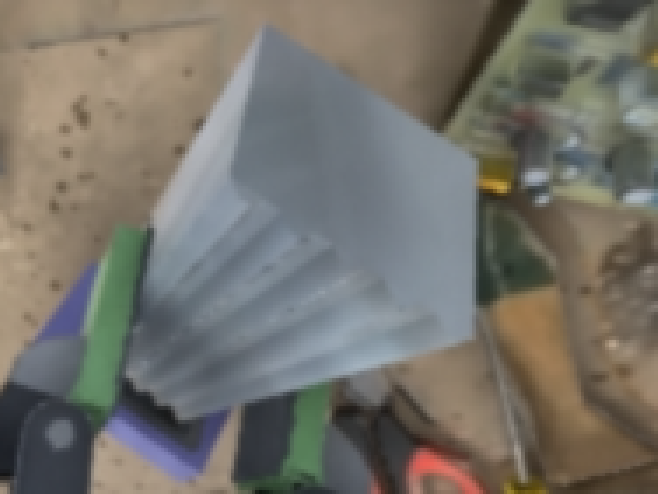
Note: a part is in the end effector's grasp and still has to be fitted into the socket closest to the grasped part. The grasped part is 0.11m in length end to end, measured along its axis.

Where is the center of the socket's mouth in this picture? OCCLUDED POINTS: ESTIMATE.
(151, 365)

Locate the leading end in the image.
(148, 346)

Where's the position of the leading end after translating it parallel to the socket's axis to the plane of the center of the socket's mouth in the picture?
(133, 364)

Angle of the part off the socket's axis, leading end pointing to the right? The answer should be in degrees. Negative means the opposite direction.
1

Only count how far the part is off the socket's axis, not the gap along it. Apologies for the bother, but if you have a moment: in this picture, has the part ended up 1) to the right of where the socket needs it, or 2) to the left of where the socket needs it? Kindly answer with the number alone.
2

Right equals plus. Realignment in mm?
6.4 mm

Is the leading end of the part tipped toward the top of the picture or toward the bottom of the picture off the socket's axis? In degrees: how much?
6 degrees up

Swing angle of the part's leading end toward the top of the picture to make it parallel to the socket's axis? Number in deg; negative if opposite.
-6
